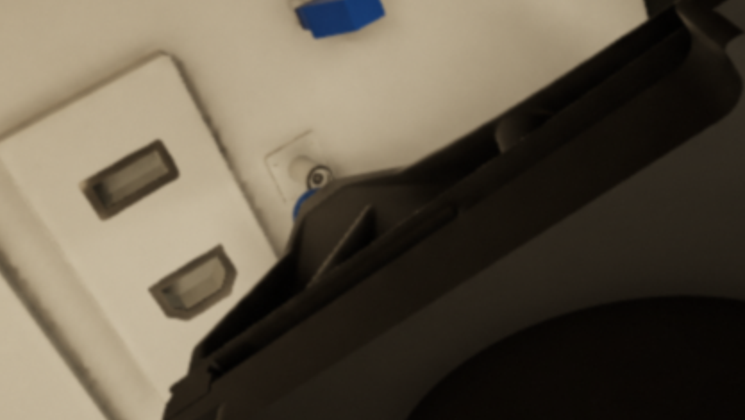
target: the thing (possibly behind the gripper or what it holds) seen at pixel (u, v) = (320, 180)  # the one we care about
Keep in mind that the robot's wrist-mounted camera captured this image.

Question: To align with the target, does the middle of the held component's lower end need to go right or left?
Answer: Right
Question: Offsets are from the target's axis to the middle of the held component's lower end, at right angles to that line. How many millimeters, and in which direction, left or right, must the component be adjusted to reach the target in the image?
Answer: 7 mm, right
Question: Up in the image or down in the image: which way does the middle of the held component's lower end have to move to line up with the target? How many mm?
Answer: Up, 5 mm
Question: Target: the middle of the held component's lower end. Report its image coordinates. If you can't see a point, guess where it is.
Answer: (318, 213)
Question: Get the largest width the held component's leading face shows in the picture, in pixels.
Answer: 55 px
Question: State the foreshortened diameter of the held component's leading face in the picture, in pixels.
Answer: 50 px
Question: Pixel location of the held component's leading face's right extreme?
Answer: (344, 210)
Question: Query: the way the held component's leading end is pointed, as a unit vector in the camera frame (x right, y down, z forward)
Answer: [-0.31, -0.23, 0.92]
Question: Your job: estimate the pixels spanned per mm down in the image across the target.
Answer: 3.4
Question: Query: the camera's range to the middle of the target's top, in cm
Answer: 21.3 cm
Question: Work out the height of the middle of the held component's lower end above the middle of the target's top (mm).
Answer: 14 mm
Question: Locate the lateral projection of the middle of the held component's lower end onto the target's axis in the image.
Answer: (340, 192)
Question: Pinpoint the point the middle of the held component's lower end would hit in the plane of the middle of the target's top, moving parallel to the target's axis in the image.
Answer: (299, 200)
